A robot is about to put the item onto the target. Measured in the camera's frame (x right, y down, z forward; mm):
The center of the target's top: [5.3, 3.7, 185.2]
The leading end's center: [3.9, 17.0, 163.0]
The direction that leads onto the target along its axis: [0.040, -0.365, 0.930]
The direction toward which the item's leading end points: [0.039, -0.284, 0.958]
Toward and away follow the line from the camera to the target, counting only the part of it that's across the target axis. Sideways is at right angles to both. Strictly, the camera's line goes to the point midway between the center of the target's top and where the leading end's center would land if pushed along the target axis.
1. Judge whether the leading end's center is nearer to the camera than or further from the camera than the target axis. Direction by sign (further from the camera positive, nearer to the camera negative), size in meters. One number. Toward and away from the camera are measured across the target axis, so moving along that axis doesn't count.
0.0042

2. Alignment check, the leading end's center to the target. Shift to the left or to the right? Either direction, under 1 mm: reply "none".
none

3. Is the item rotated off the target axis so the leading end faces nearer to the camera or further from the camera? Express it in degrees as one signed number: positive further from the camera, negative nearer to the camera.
5
